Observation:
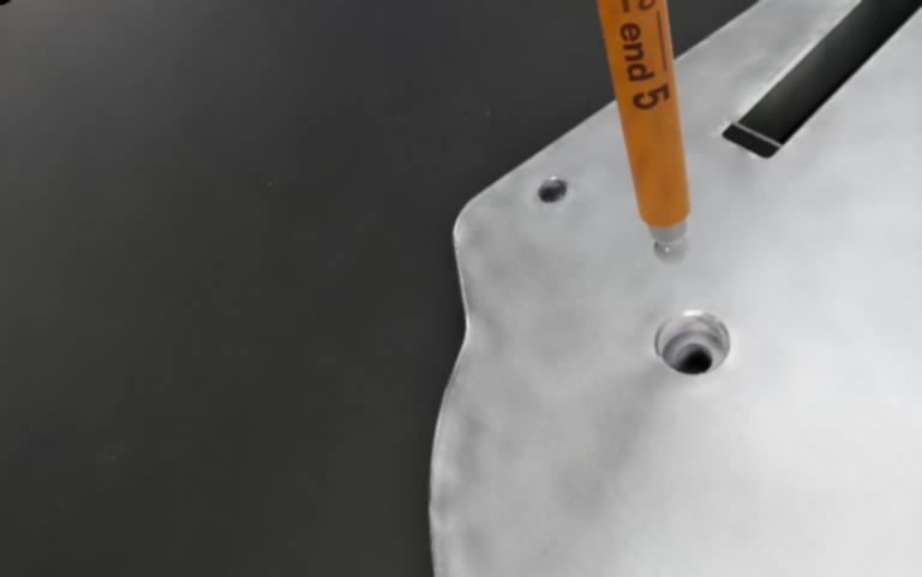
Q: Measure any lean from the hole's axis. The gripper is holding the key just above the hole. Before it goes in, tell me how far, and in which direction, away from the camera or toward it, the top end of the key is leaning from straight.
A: 5.0 degrees, away from the camera

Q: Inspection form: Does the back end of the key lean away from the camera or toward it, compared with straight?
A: The back end leans 5.0° away from the camera.

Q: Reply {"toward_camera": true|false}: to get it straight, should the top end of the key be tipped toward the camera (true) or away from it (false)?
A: {"toward_camera": true}

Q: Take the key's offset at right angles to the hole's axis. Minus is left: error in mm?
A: -1.1 mm

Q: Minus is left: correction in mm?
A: 1.1 mm

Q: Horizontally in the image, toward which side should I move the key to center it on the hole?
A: The right.

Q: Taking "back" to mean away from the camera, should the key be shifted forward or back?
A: forward
